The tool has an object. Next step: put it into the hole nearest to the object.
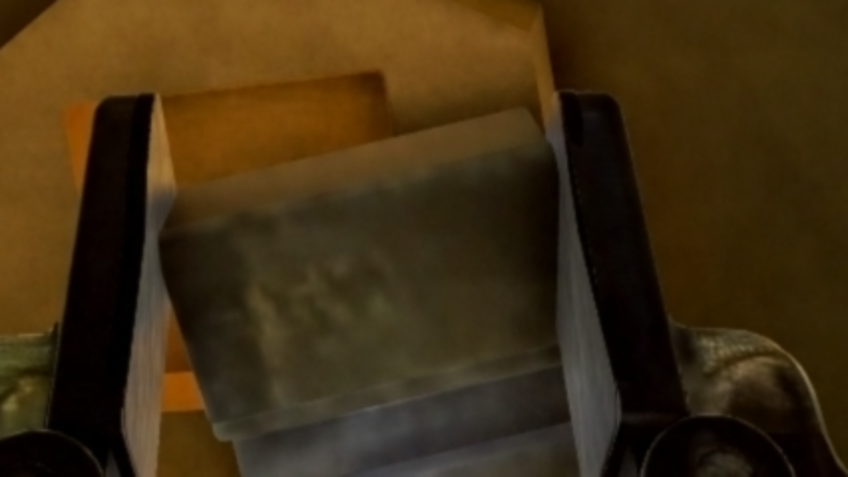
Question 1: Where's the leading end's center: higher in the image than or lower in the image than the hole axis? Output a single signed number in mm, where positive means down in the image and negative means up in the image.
+2.5
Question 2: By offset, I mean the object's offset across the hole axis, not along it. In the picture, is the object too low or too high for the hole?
It's too low in the picture.
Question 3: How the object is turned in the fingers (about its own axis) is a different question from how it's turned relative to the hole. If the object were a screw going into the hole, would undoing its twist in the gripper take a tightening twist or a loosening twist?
It would take a tightening twist of 13 degrees.
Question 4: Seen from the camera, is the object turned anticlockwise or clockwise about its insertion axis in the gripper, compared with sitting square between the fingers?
Anticlockwise
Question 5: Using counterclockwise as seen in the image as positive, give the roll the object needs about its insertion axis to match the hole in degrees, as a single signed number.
-4
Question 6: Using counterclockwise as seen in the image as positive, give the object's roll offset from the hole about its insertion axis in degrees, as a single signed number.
4
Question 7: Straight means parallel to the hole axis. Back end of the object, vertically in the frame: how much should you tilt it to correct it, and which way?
2°, down
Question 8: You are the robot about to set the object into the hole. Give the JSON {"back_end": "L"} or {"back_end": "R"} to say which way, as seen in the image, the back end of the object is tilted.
{"back_end": "R"}
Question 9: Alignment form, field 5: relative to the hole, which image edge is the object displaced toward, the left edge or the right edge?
Right edge
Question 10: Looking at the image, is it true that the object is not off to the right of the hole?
No
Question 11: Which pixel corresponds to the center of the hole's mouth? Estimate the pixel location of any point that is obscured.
(245, 247)
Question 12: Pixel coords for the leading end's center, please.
(390, 313)
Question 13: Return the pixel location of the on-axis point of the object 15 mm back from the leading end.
(396, 367)
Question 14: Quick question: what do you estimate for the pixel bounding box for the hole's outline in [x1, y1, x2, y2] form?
[61, 67, 437, 414]
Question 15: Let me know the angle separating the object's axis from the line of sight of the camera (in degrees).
22 degrees
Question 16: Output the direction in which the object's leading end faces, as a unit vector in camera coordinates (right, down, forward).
[-0.01, -0.07, 1.00]
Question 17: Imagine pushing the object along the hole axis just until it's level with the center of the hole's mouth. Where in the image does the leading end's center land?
(405, 280)
